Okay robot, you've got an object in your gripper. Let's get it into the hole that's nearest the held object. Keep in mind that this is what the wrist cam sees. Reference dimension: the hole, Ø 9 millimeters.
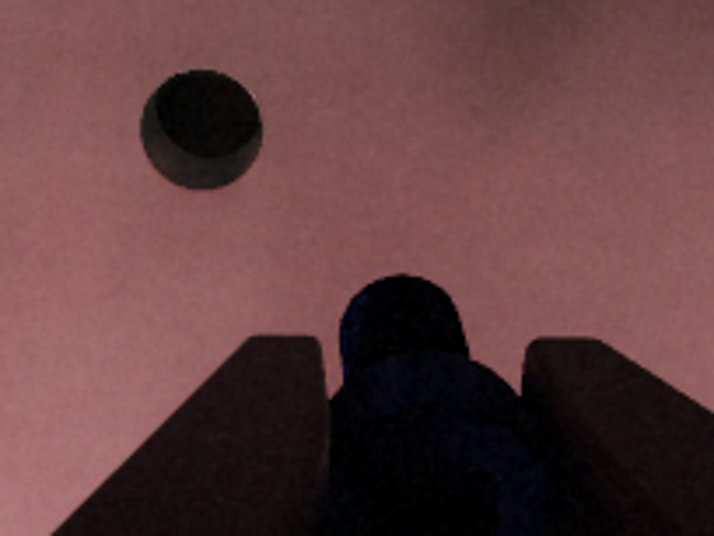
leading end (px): [399, 330]
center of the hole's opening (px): [202, 130]
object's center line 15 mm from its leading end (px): [416, 416]
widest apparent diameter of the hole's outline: 120 px
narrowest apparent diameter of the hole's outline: 118 px
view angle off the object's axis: 20.1°
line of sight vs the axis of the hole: 9.4°
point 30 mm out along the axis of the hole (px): [178, 208]
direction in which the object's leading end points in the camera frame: [-0.01, -0.34, 0.94]

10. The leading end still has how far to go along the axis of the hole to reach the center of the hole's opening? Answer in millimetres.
Hard to tell from nearly end-on: roughly 15 to 31 mm. A side view would help.
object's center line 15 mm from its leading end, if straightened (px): [412, 395]
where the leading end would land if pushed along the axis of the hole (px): [385, 259]

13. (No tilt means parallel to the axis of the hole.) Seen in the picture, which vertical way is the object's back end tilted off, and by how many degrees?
Down, 4.9°

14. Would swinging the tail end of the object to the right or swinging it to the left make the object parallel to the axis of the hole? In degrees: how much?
left, 0.9°

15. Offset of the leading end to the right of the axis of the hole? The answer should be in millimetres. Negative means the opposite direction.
14

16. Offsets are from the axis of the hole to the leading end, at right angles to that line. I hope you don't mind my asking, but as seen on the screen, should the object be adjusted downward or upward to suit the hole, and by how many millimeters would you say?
Upward, 10 mm

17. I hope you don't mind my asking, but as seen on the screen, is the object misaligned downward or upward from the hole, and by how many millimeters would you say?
Downward, 10 mm
